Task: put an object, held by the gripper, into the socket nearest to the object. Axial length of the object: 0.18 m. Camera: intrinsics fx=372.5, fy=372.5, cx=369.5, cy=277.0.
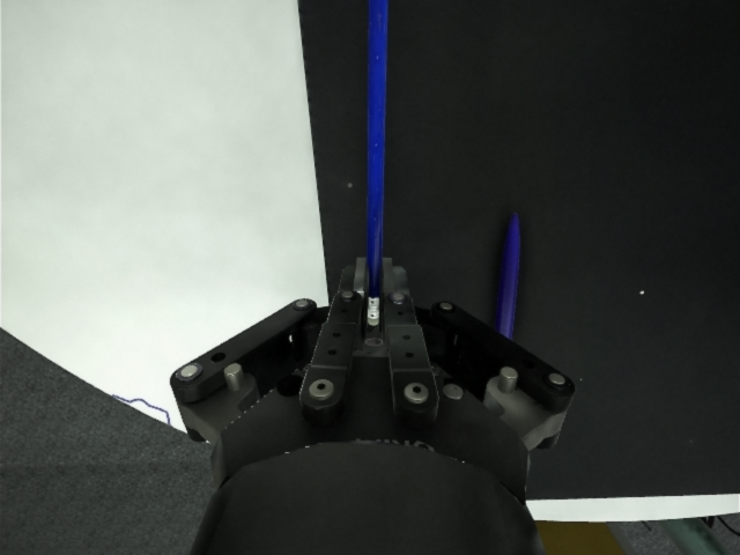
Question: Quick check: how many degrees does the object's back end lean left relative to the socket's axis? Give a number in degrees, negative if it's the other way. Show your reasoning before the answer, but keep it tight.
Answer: Leading end at (373, 324)
50 mm back along its center line: (374, 233)
If it were straight, that would be at (372, 230)
The difference has a component of 2.0 px right
At about 2.07 px/mm, that's 2.0 / 2.07 = 1.0 mm
Its back end leans asin(1.0 / 50) = 1° that way, so its leading end points left
Answer: -1
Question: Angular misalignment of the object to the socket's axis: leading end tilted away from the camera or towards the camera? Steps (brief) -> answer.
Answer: If it were straight, the object would be seen about 67° from end-on
It's seen about 59° from end-on
Its back end leans 67 - 59 = 8° towards the camera, so its leading end points away from the camera
Answer: away
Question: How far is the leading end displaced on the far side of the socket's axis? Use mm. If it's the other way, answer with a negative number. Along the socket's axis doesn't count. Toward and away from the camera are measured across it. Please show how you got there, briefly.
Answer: Leading end at (373, 324), socket at (374, 341)
Gap along the axis ≈ 11.6 mm
Pushed straight in, it lands at (373, 344)
Its miss has a component of 2.7 px towards the camera
Scale that way ≈ 0.81 px/mm
Offset = 2.7 / 0.81 = 3.3 mm
Answer: -3.3
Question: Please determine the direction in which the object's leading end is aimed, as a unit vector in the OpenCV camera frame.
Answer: [-0.01, 0.91, 0.41]
